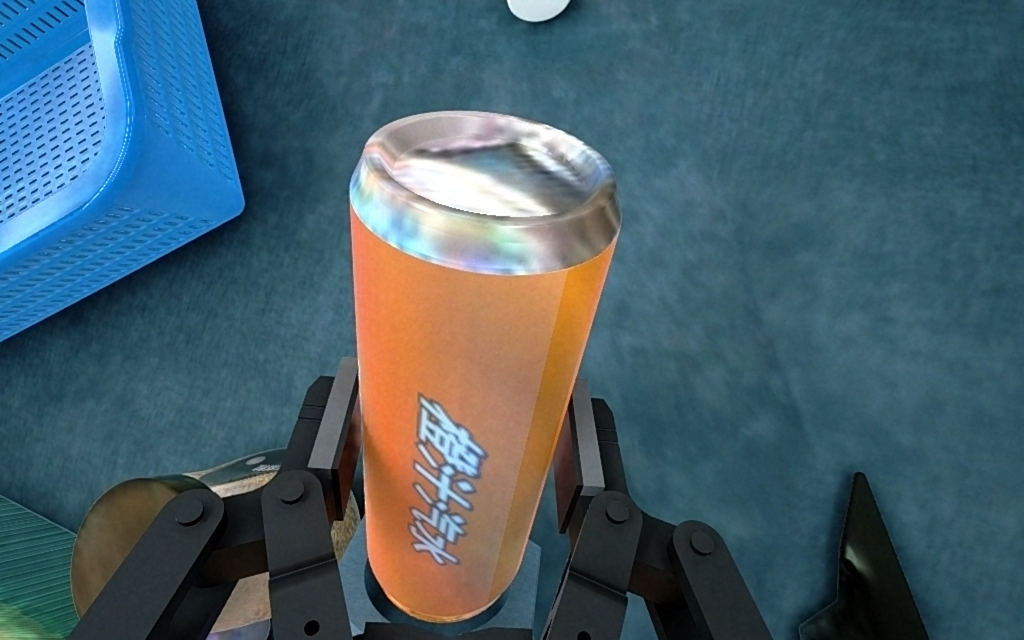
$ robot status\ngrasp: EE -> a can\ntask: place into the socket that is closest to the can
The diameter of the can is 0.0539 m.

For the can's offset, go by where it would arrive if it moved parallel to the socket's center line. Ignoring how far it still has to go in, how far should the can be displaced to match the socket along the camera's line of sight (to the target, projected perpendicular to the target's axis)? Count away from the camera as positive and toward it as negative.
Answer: +3.7 mm
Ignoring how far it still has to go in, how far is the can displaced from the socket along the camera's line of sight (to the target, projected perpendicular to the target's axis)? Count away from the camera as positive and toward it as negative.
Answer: -3.7 mm
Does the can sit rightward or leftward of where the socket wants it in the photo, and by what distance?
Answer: Rightward, 1.2 mm
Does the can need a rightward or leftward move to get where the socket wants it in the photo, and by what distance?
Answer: Leftward, 1.2 mm
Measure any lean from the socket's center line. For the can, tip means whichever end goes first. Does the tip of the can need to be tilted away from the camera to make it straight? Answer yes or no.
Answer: no
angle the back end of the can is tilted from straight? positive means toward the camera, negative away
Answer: +16°
